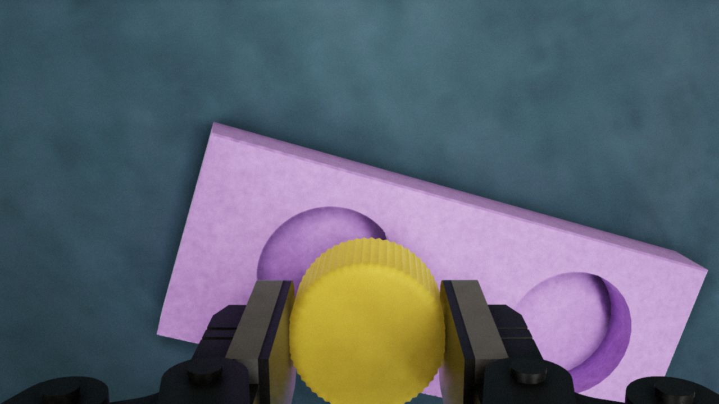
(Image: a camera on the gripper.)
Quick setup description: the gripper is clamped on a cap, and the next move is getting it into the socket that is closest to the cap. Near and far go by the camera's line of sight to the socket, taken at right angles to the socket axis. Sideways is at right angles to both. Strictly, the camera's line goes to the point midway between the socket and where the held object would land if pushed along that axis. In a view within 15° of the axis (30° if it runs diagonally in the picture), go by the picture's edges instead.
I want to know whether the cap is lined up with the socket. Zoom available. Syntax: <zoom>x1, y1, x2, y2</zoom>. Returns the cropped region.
<zoom>190, 104, 490, 404</zoom>
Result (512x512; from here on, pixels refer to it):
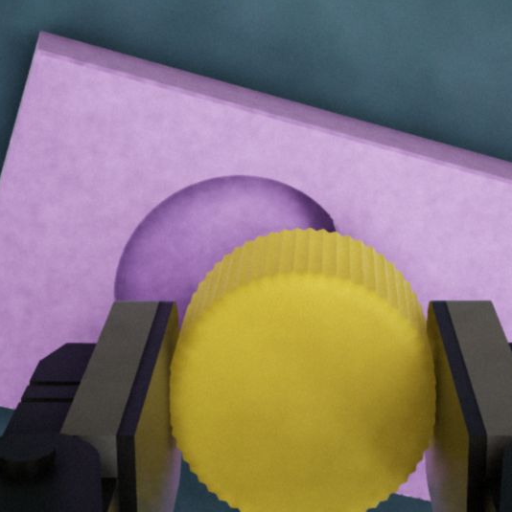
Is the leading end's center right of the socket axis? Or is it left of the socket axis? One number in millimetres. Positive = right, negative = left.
6
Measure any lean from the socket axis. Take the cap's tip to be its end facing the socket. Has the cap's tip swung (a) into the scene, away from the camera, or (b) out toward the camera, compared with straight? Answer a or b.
a
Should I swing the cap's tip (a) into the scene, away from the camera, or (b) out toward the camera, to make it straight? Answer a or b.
b
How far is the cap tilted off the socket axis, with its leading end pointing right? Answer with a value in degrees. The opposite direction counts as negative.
9
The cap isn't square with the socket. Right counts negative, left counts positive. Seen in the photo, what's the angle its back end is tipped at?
9°
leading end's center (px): (305, 346)
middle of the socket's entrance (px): (236, 292)
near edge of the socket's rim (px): (192, 184)
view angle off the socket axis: 20°
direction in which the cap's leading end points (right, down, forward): [0.03, -0.21, 0.98]
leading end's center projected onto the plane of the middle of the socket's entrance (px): (279, 288)
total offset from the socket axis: 6 mm
